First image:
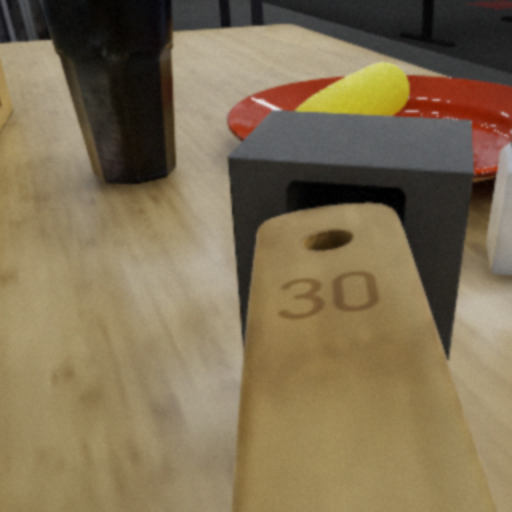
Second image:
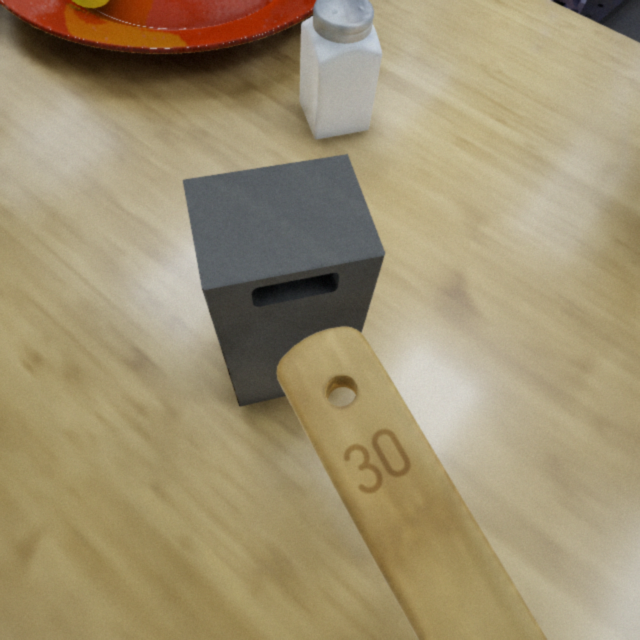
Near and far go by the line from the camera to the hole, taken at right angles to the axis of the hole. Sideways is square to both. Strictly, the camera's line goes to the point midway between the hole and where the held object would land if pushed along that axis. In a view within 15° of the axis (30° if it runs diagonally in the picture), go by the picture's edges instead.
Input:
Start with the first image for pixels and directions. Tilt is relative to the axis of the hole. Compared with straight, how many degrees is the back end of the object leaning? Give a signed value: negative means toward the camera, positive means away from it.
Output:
-6°
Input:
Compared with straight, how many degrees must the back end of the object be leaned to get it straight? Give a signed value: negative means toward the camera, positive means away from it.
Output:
+6°
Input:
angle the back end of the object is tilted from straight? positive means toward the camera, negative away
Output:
+6°
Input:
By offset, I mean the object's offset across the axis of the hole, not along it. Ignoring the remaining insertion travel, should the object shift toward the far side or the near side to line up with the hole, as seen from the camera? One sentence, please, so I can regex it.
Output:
It should shift toward the far side.
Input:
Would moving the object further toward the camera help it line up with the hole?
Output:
No
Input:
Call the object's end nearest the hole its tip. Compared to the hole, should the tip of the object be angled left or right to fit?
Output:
Right.
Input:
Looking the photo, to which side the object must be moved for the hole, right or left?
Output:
Right
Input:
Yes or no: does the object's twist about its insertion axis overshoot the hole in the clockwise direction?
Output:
No
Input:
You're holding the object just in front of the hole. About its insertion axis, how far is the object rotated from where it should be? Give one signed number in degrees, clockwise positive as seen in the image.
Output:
-8°
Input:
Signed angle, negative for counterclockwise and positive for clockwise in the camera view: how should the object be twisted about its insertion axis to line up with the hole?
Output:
8°
